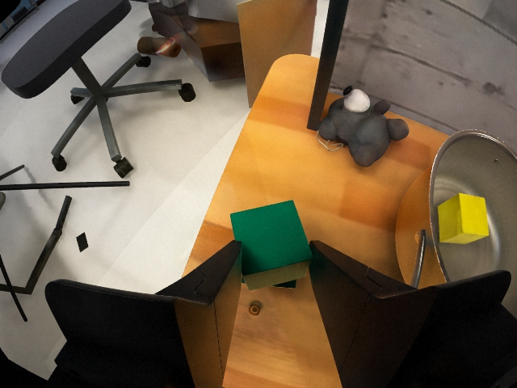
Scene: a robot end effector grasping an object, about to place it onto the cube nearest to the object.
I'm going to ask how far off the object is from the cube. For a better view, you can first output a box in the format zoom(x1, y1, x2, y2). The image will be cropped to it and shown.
zoom(220, 190, 320, 290)
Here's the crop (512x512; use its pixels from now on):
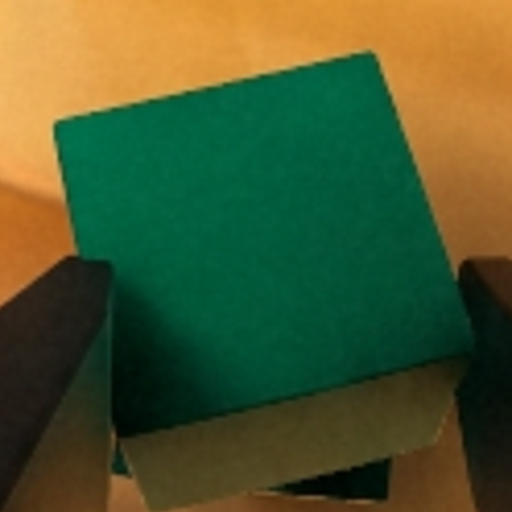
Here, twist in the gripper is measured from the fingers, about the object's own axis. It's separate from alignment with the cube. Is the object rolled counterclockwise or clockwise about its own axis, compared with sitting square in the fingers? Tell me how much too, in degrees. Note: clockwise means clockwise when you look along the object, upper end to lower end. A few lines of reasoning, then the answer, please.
Across its lower end, its midline runs from (117,381) to (395,314)
Square in the fingers, that would run from (114,351) to (401,344)
So it's rolled about 13° counterclockwise
=> 13° counterclockwise
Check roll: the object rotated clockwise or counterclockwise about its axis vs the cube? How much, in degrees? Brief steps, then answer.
Across its lower end, its midline runs from (117,381) to (395,314)
Matched to the cube, that would run from (116,334) to (401,361)
So it's rolled about 20° counterclockwise
=> 20° counterclockwise
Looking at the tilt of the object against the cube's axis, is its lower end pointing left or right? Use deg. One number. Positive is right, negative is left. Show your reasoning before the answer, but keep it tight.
Lower end at (258,349)
20 mm back along its center line: (256,273)
If it were straight, that would be at (257,322)
The difference has a component of 0.8 px left
At about 11.5 px/mm, that's 0.8 / 11.5 = 0.1 mm
Its upper end leans asin(0.1 / 20) = 0° that way
=> 0
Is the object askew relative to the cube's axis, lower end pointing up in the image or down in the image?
Down
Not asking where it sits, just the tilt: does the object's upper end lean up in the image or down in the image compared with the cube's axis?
Up
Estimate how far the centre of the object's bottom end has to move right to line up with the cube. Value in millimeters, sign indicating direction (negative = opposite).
0.5
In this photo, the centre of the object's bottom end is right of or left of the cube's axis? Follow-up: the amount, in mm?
0.5 mm left
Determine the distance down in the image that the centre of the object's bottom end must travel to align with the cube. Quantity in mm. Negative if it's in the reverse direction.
-0.1
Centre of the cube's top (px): (263,353)
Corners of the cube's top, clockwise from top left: (142,205), (412,231), (388,504), (107,475)
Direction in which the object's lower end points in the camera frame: [0.05, 0.56, 0.83]
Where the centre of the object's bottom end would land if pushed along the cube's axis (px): (258,355)
